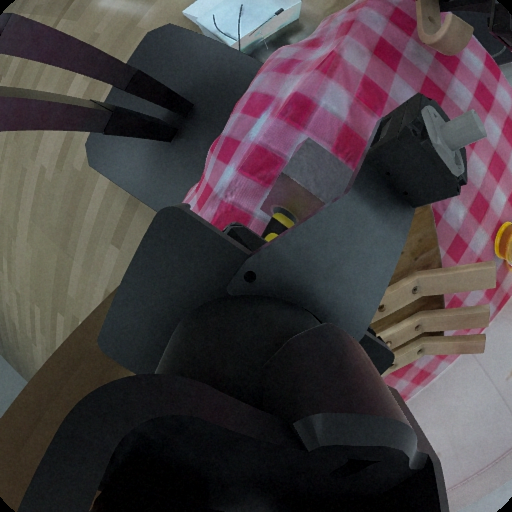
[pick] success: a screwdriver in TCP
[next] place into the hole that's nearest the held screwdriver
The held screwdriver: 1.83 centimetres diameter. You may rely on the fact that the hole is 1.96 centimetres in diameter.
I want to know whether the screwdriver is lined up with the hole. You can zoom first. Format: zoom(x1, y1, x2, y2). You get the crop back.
zoom(240, 170, 340, 270)
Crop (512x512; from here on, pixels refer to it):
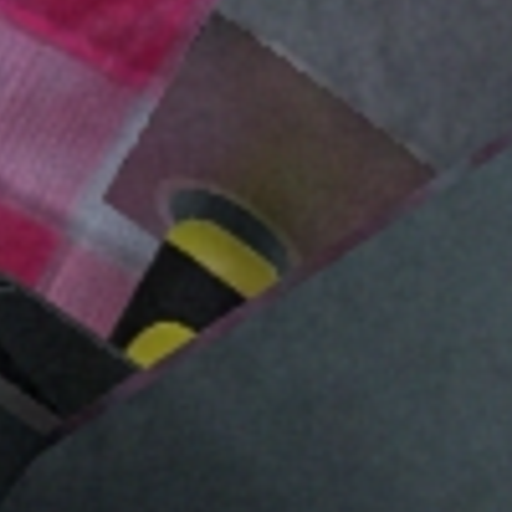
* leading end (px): (243, 245)
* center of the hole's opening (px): (228, 236)
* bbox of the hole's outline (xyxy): [168, 188, 290, 282]
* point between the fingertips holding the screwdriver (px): (44, 506)
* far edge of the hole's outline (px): (212, 260)
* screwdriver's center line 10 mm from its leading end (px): (199, 305)
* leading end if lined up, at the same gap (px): (219, 250)
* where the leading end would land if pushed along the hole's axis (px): (253, 230)
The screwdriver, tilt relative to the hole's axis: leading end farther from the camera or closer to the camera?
closer
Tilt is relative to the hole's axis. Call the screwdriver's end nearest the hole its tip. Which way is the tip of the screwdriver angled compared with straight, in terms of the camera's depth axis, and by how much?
Toward the camera, 23°
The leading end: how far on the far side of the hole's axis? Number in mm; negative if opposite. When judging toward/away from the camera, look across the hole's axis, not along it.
-6
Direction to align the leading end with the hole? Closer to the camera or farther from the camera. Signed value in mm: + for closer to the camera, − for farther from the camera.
-6
